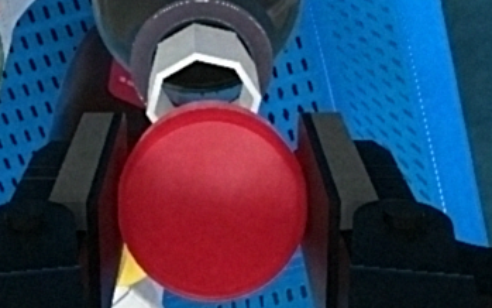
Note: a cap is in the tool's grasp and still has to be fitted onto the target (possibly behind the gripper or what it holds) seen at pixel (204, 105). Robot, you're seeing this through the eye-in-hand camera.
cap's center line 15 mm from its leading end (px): (212, 200)
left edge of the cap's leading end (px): (126, 190)
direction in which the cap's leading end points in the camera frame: [0.00, 0.04, 1.00]
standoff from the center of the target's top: 38 mm
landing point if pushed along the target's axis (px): (205, 94)
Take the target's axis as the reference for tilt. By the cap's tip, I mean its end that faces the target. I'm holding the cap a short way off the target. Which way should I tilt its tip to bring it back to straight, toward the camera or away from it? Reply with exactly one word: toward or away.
toward
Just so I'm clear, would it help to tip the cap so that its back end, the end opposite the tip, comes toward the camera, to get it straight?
No
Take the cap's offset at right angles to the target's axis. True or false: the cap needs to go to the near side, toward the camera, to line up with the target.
False
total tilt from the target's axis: 22.0°
